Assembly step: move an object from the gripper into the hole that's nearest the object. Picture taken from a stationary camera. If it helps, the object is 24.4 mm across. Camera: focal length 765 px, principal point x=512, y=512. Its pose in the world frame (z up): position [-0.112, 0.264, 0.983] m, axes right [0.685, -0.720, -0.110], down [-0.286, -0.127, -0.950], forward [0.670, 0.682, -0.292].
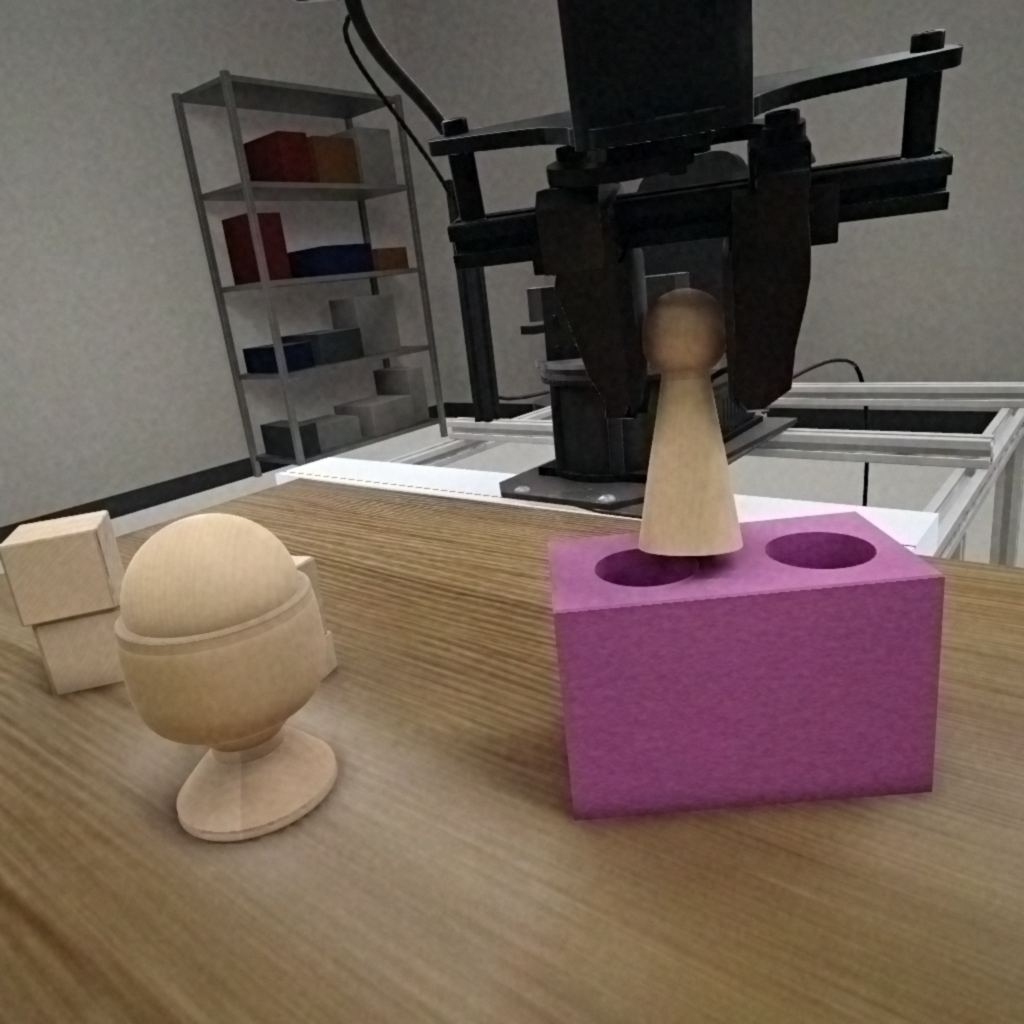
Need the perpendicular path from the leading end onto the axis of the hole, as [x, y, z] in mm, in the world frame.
[-5.5, 9.2, 0.0]
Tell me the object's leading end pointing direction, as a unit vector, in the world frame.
[-0.17, -0.08, -0.98]
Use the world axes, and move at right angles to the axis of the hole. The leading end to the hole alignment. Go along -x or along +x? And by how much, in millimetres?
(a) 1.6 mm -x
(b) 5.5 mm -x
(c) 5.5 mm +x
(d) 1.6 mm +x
b
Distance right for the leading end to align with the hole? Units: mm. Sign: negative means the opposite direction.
-10.7
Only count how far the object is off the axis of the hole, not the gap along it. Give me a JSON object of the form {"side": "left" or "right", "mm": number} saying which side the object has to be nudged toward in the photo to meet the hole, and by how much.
{"side": "left", "mm": 10.7}
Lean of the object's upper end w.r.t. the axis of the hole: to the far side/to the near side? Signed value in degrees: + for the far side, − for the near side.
11
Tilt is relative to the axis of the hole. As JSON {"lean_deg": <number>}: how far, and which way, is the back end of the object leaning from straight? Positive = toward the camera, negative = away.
{"lean_deg": -11}
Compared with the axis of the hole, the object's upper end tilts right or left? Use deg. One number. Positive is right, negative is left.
1
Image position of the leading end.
x=689, y=547
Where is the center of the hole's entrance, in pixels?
x=646, y=566
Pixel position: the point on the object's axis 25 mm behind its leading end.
x=687, y=442
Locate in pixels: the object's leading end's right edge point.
x=742, y=546
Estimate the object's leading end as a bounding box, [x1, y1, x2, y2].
[638, 538, 743, 556]
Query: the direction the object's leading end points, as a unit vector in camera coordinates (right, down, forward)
[0.05, 0.99, 0.12]
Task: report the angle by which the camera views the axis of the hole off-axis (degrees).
68
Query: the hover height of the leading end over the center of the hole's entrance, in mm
4.7
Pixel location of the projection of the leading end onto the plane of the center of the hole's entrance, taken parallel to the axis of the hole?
x=690, y=565
